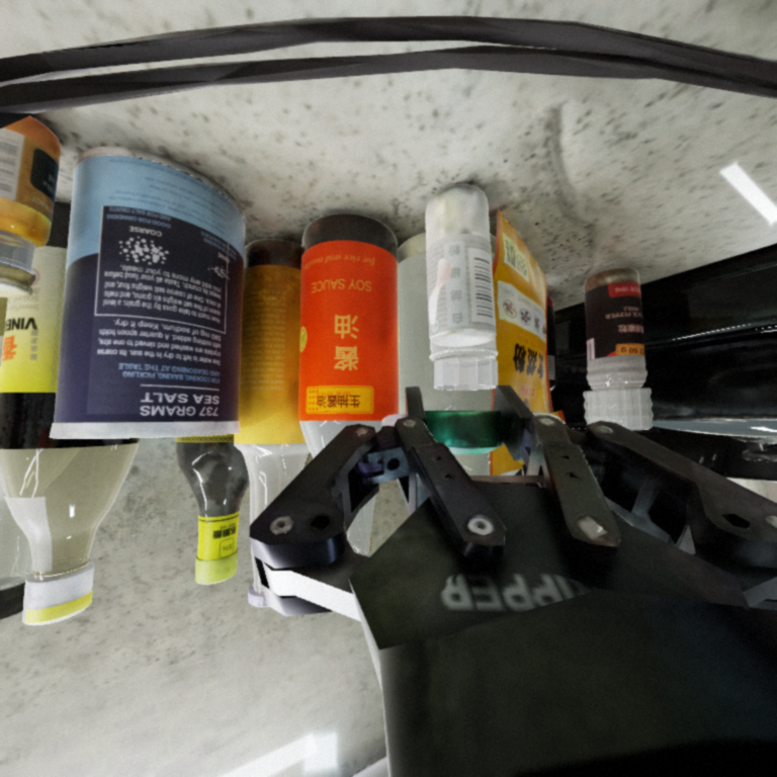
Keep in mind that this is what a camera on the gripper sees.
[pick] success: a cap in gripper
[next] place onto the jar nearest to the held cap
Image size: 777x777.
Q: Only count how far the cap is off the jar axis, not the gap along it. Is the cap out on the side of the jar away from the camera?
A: No

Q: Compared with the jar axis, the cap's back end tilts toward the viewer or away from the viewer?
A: Away

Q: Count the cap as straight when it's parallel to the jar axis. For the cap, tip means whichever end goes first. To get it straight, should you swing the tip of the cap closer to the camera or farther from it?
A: farther

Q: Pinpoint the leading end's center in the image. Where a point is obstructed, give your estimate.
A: x=458, y=410

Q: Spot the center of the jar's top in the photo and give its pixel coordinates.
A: x=464, y=388

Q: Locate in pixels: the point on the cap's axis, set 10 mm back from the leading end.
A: x=458, y=430

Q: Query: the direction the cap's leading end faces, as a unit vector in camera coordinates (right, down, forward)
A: [-0.01, -1.00, 0.06]

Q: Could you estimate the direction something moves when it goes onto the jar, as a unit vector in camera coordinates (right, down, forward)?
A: [0.00, -1.00, 0.09]

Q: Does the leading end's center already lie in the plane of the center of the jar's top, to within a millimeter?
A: No

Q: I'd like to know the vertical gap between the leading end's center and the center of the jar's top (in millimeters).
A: 13.7

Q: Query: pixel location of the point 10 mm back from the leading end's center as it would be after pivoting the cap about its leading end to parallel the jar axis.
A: x=458, y=430

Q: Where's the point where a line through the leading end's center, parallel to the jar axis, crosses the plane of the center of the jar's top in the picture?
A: x=457, y=383
